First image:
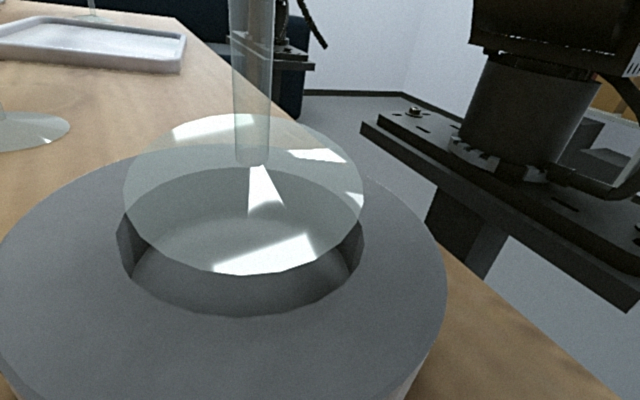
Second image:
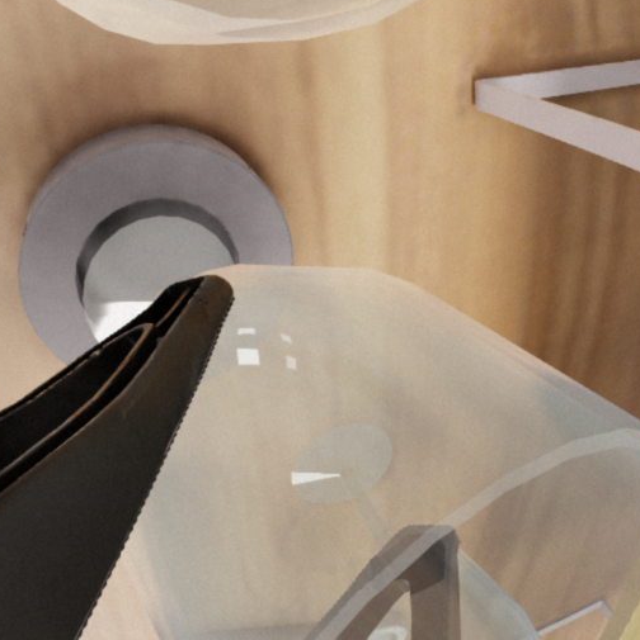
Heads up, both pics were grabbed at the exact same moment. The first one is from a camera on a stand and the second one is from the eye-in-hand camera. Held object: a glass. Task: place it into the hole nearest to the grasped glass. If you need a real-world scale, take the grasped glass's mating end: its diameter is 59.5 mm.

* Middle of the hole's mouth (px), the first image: [250, 220]
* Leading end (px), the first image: [252, 175]
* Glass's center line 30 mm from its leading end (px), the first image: [251, 61]
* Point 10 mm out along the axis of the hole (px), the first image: [251, 190]
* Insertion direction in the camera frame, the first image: [-0.15, 0.84, 0.52]
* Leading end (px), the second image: [162, 294]
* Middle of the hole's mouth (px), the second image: [158, 276]
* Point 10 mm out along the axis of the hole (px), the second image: [161, 287]
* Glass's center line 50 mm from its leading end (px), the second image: [194, 332]
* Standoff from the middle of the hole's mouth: 14 mm
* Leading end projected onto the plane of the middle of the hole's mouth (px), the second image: [158, 279]
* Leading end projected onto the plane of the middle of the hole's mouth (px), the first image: [250, 218]
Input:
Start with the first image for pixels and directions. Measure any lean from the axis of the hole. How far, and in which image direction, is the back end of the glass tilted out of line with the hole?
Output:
2° to the left
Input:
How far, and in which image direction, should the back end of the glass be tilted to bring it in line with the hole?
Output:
2° to the right
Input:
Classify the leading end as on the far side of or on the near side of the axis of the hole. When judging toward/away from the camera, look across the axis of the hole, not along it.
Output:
Far side
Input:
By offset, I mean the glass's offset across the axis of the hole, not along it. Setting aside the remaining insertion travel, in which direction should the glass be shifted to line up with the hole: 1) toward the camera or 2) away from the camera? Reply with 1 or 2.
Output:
1
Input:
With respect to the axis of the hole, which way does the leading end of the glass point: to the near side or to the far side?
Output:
Far side
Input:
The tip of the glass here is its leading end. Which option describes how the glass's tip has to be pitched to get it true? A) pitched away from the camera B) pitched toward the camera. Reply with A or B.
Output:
B
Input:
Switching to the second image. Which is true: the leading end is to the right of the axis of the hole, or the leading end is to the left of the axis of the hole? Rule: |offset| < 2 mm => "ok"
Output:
ok
